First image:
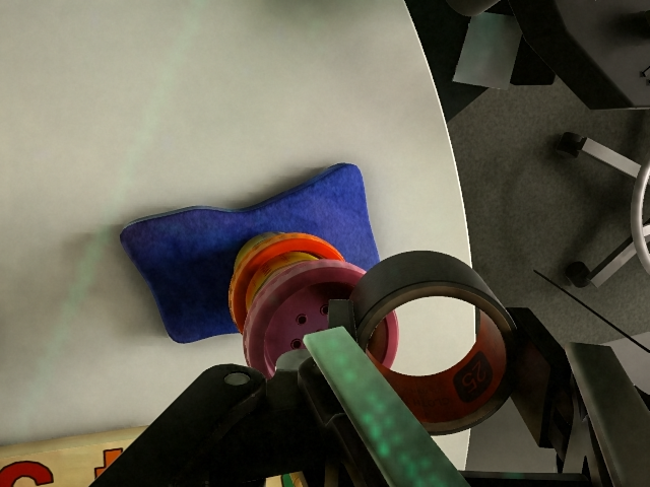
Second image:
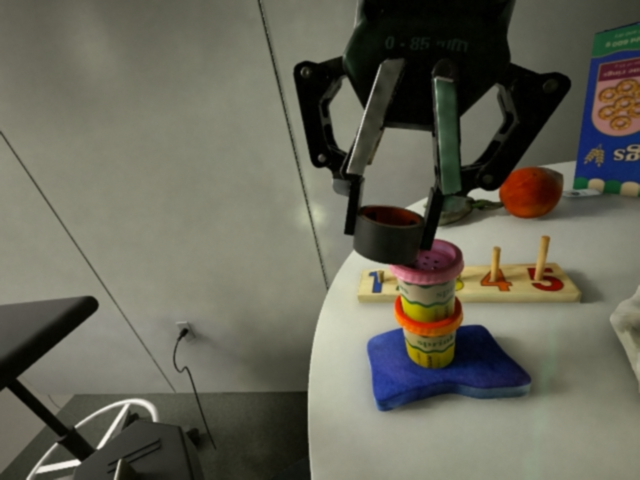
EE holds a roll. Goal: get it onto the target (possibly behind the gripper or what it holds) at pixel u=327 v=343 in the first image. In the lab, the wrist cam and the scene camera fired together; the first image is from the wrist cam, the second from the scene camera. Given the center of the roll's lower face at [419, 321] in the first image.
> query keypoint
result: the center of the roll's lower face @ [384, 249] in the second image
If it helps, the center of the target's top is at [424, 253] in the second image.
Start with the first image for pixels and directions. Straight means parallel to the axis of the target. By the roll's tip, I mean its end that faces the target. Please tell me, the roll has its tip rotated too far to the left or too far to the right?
Too far to the right.

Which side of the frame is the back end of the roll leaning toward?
Left

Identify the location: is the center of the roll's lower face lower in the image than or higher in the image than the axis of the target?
Higher

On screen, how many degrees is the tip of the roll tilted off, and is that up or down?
6°, up

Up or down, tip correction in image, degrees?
Down 6°
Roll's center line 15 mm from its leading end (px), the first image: [428, 343]
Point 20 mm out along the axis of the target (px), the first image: [345, 368]
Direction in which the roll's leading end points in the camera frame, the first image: [0.00, -0.28, 0.96]
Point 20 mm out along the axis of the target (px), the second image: [423, 228]
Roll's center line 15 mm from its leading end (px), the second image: [388, 229]
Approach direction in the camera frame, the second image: [0.21, 0.87, 0.44]
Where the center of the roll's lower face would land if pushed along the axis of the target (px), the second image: [386, 261]
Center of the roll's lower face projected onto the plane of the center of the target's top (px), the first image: [406, 311]
